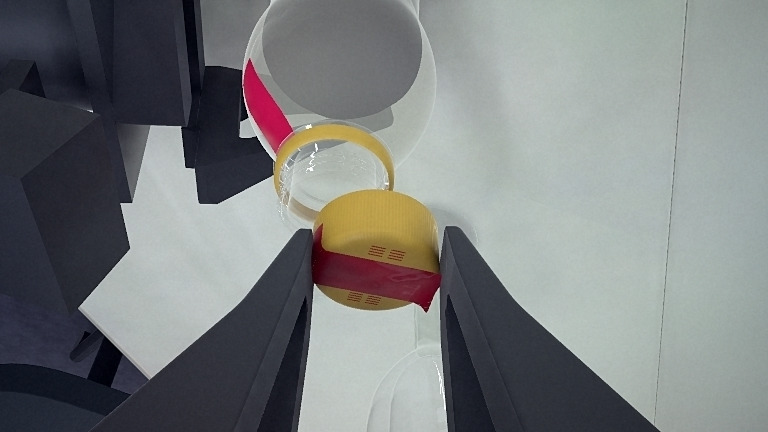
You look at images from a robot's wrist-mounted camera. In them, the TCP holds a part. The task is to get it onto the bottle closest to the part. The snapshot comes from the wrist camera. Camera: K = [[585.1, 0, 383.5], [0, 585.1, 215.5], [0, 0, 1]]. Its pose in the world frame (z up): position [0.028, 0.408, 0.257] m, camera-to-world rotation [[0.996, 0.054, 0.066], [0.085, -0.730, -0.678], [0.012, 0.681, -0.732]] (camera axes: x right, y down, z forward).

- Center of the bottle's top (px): (332, 214)
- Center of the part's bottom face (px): (375, 233)
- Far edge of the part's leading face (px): (372, 272)
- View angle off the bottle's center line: 43°
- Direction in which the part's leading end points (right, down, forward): [0.00, -0.73, 0.69]
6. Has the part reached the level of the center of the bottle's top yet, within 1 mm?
No
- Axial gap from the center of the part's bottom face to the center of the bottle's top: 4.7 mm
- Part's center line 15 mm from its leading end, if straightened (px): (375, 281)
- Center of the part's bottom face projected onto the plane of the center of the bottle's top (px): (375, 220)
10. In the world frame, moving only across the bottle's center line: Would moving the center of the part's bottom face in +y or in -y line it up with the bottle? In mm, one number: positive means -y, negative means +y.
-1.0
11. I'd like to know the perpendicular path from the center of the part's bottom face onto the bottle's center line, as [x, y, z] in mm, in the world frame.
[-10.6, 1.0, 0.0]
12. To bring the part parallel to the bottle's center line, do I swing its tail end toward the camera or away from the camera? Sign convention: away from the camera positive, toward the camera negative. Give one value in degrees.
-4
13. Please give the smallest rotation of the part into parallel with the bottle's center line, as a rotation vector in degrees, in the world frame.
[-4, 0, 0]
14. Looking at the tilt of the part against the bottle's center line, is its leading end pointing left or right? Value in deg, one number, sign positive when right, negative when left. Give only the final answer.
+1
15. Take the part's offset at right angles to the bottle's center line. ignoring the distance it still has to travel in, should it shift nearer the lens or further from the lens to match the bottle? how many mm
nearer the lens, 1.2 mm
